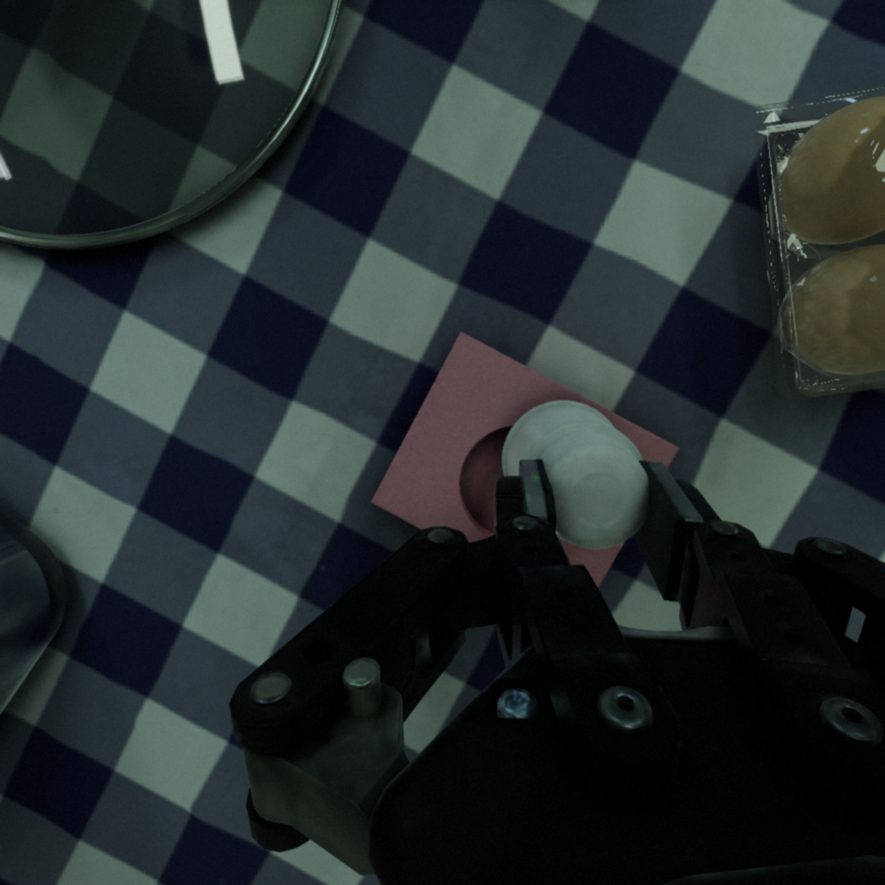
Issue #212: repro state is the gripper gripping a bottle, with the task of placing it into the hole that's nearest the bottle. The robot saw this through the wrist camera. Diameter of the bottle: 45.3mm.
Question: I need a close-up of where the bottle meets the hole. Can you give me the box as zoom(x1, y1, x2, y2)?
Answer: zoom(300, 320, 670, 690)
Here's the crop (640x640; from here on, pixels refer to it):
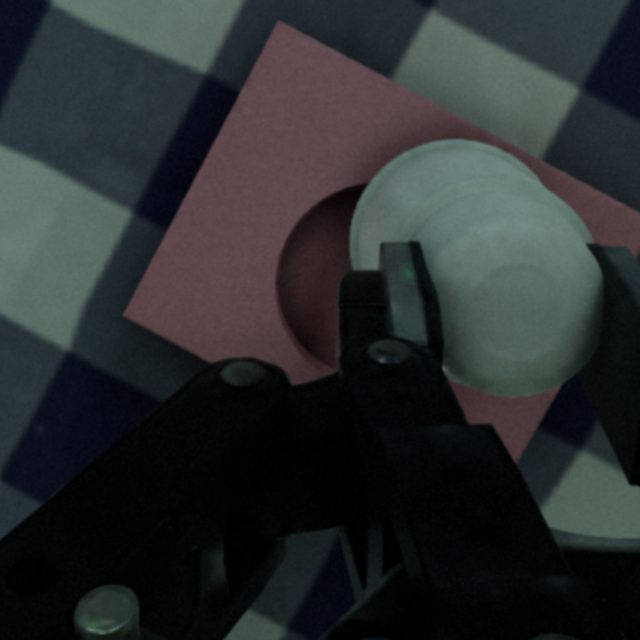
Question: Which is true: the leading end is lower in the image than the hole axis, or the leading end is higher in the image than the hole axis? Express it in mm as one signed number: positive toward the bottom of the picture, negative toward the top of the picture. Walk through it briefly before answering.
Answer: Leading end at (452,242), hole at (379,287)
Gap along the axis ≈ 3.4 mm
Pushed straight in, it lands at (450,240)
Its miss has a component of 47.1 px toward the top of the picture
Scale that way ≈ 4.43 px/mm
Offset = 47.1 / 4.43 = 10.6 mm
Final answer: -10.6
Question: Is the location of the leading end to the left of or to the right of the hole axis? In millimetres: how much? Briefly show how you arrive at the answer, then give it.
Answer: Leading end at (452,242), hole at (379,287)
Gap along the axis ≈ 3.4 mm
Pushed straight in, it lands at (450,240)
Its miss has a component of 69.8 px right
Scale that way ≈ 4.5 px/mm
Offset = 69.8 / 4.5 = 15.5 mm
Final answer: Right, 15.5 mm
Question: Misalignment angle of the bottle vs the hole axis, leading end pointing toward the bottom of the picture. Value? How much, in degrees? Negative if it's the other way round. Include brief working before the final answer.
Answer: Leading end at (452,242)
50 mm back along its center line: (492,285)
If it were straight, that would be at (493,274)
The difference has a component of 10.9 px toward the bottom of the picture
At about 5.81 px/mm, that's 10.9 / 5.81 = 1.9 mm
Its tail end leans asin(1.9 / 50) = 2° that way, so its leading end points toward the top of the picture
Final answer: -2
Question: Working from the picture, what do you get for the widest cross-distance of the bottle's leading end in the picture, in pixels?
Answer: 208 px
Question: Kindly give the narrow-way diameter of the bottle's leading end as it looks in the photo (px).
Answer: 202 px
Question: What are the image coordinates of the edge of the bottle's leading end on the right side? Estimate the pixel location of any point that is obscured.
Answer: (557,242)
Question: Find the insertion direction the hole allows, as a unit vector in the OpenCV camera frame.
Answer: [0.06, -0.08, 0.99]
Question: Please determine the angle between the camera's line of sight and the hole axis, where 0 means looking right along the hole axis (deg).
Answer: 10°
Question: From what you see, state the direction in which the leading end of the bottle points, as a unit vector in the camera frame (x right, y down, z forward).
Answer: [0.07, -0.12, 0.99]
